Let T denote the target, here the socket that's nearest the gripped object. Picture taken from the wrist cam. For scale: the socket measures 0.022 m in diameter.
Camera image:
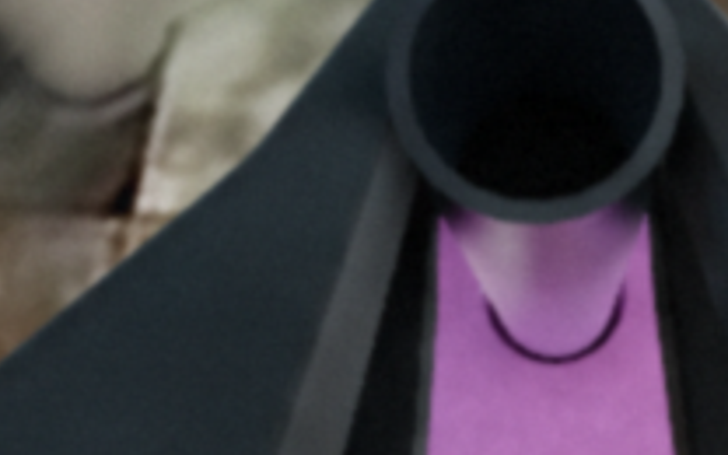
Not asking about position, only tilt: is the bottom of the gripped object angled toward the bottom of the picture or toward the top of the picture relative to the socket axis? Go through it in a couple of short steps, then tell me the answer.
Bottom at [554, 293]
50 mm back along its center line: [551, 254]
If it were straight, that would be at [552, 236]
The difference has a component of 17.5 px toward the bottom of the picture
At about 8.81 px/mm, that's 17.5 / 8.81 = 2.0 mm
Its top leans asin(2.0 / 50) = 2° that way, so its bottom points toward the top of the picture
Answer: up
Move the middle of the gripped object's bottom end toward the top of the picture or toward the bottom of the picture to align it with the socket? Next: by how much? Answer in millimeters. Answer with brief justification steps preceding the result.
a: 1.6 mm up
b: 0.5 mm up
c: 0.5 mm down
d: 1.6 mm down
Bottom at [554, 293], socket at [553, 285]
Gap along the axis ≈ 3.2 mm
Pushed straight in, it lands at [554, 296]
Its miss has a component of 10.9 px toward the bottom of the picture
Scale that way ≈ 6.93 px/mm
Offset = 10.9 / 6.93 = 1.6 mm
Answer: a
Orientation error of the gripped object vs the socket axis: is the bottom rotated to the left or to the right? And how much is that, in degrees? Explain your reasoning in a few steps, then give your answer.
Bottom at [554, 293]
50 mm back along its center line: [551, 254]
If it were straight, that would be at [552, 236]
The difference has a component of 1.4 px to the left
At about 8.5 px/mm, that's 1.4 / 8.5 = 0.2 mm
Its top leans asin(0.2 / 50) = 0° that way
Answer: 0°
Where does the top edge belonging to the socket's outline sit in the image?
[552, 210]
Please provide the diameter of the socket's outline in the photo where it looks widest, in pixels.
153
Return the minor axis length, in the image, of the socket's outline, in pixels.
145
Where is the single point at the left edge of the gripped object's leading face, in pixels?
[495, 293]
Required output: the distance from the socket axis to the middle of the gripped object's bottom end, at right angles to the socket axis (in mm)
1.6
